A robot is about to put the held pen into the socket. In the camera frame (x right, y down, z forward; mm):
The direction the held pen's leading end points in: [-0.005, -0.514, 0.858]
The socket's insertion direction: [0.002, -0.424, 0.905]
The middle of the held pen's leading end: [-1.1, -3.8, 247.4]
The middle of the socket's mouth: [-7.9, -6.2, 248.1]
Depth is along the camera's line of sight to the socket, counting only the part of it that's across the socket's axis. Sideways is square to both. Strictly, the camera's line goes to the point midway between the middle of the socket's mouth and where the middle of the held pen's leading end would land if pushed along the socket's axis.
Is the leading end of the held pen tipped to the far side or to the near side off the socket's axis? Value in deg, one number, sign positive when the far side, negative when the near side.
-6
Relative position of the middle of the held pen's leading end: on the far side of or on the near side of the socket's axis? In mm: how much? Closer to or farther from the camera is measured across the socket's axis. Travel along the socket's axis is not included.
1.6 mm to the far side
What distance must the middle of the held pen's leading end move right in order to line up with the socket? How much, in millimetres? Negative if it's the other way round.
-7.0
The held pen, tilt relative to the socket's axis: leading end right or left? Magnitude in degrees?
1° left
